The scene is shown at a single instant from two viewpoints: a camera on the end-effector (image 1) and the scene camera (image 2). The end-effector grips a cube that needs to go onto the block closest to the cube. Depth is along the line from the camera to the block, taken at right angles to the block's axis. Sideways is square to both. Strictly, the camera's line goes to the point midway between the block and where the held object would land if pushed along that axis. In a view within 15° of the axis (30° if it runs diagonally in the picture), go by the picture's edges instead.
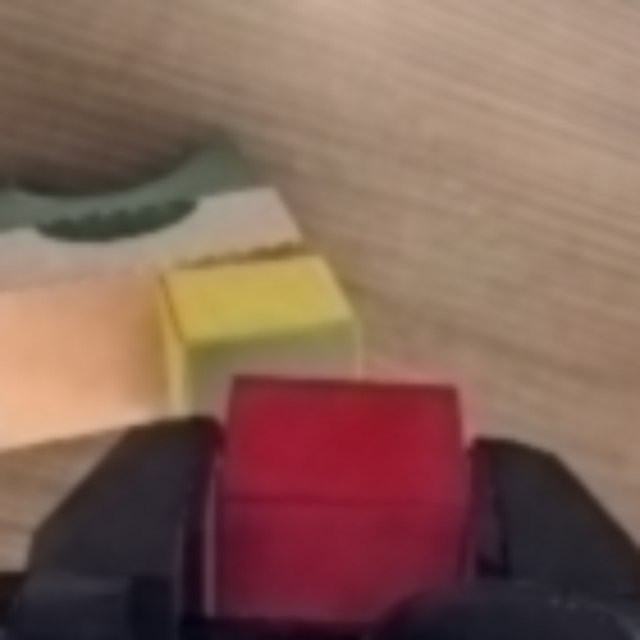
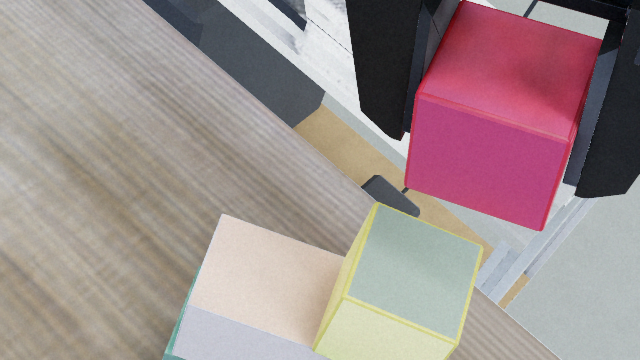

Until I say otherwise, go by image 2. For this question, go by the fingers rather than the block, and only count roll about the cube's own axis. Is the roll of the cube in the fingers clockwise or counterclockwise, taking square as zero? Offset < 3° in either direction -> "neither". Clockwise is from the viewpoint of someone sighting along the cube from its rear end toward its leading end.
neither

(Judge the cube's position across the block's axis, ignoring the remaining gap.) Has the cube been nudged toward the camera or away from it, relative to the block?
Away from it

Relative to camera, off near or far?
Far

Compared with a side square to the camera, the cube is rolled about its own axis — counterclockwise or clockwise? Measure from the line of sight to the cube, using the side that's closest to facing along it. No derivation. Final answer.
clockwise

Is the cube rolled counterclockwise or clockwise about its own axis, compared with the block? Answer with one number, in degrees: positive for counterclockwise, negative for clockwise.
-5

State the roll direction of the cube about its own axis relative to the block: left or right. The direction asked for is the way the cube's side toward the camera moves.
left

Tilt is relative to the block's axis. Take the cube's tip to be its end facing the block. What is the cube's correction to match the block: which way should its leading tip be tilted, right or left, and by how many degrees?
Left, 12 degrees

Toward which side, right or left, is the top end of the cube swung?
left

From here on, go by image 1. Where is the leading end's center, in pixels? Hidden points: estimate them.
(340, 467)

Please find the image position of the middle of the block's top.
(276, 415)

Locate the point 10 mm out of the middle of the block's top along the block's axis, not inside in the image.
(288, 444)

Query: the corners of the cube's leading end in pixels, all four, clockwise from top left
(231, 371), (459, 382), (440, 555), (229, 545)

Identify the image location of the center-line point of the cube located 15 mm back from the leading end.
(339, 528)

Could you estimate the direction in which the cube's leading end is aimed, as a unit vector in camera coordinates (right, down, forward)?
[0.01, -0.57, 0.82]

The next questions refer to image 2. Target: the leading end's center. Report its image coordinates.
(490, 161)

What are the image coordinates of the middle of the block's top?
(416, 269)

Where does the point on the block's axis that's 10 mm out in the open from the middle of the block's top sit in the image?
(429, 248)

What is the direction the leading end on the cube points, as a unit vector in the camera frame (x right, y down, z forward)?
[-0.02, 0.60, 0.80]

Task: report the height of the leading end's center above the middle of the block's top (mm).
35.1

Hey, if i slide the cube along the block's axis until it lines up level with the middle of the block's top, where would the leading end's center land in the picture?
(436, 244)

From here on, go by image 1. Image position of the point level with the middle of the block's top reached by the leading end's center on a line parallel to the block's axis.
(292, 361)

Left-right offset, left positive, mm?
-5.7 mm

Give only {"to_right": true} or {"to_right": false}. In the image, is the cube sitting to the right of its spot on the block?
{"to_right": true}
